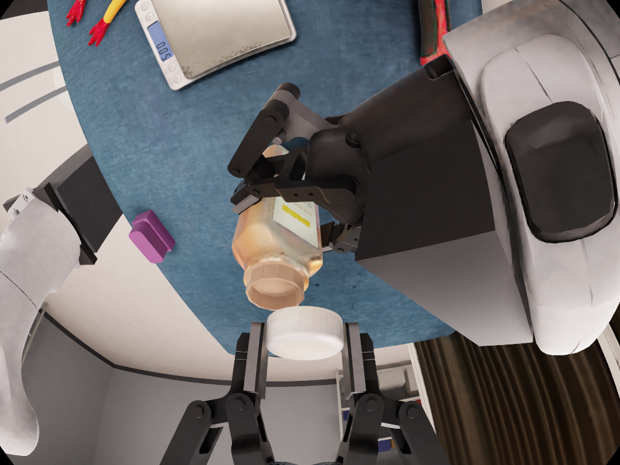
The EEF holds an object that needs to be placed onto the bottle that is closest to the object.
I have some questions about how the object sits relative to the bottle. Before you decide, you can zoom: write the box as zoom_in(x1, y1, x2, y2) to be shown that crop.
zoom_in(190, 240, 380, 430)
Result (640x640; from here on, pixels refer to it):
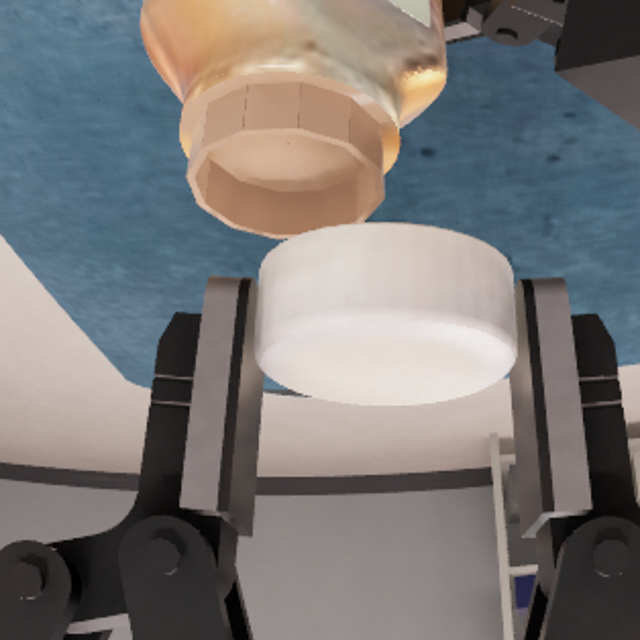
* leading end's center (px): x=385, y=280
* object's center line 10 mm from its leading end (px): x=385, y=337
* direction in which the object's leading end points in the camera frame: [-0.01, -0.70, 0.71]
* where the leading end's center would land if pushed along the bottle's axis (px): x=383, y=179
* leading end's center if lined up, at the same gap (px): x=279, y=289
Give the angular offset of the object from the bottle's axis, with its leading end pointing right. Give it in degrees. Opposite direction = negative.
1
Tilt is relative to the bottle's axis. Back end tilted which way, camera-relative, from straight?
Away from the camera.
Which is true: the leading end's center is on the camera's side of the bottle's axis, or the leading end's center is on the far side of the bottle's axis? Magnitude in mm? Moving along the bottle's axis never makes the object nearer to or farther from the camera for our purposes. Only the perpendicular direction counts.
4 mm to the camera's side
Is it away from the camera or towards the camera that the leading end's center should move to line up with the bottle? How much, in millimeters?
4 mm away
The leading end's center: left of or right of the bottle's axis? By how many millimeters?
17 mm right
